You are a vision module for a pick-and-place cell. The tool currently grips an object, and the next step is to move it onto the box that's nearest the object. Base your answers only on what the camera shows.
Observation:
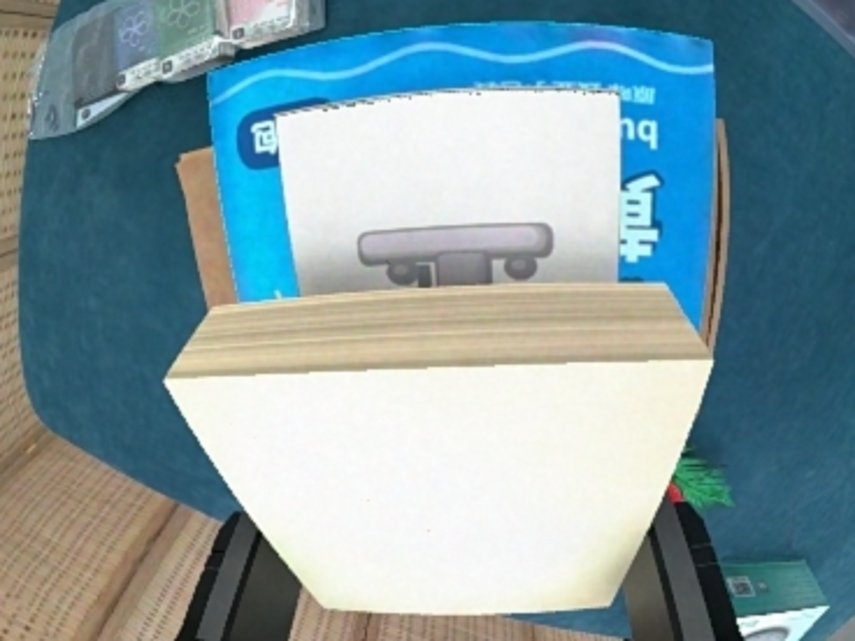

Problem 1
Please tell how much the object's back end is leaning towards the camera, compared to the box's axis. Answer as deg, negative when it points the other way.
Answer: -13.4
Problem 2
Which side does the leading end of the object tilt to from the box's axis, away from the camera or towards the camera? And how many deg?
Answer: Towards, 13.4°
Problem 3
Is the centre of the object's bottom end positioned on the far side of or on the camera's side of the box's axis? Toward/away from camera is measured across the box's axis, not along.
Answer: Far side
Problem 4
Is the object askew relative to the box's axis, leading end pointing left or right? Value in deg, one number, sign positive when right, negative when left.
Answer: -1.7
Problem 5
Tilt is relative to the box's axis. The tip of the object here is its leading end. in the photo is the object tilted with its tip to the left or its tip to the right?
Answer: left
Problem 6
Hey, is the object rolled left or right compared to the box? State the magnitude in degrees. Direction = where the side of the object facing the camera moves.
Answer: Left, 1.0°
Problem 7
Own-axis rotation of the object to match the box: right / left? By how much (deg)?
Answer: Right, 1.0°
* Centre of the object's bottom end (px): (449, 457)
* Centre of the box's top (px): (459, 357)
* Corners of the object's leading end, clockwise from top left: (212, 306), (666, 277), (600, 543), (333, 547)
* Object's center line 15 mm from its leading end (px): (445, 523)
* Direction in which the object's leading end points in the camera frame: [0.03, -0.65, 0.76]
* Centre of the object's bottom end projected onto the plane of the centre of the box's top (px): (454, 410)
